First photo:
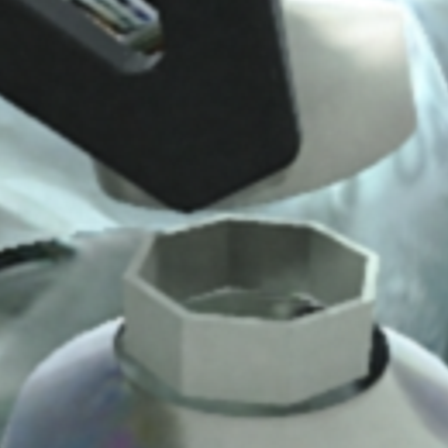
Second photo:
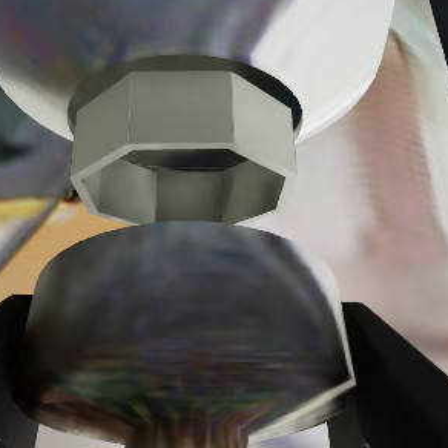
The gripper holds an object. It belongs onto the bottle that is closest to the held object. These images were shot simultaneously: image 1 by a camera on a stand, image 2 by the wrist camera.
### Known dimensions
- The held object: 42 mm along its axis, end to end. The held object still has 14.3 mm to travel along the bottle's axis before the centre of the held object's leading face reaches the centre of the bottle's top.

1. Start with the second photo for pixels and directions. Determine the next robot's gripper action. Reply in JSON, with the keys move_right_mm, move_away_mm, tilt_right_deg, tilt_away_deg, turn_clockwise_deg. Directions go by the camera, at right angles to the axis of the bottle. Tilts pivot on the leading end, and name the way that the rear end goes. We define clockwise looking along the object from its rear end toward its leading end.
{"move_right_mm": -0.5, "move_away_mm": 0.0, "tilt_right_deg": 0, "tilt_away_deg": 13, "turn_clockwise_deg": 0}
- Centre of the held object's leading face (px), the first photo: [259, 150]
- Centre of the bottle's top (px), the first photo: [255, 265]
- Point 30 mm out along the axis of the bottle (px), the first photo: [260, 13]
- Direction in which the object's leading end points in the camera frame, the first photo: [0.16, 0.85, 0.50]
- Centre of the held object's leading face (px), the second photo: [188, 299]
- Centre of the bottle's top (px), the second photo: [185, 196]
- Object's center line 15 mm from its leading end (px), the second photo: [186, 428]
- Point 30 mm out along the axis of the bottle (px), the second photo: [181, 438]
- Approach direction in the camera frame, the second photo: [-0.01, -0.89, 0.45]
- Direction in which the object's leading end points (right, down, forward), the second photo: [-0.02, -0.76, 0.65]
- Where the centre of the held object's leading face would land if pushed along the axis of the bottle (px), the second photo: [189, 196]
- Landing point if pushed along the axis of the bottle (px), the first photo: [256, 263]
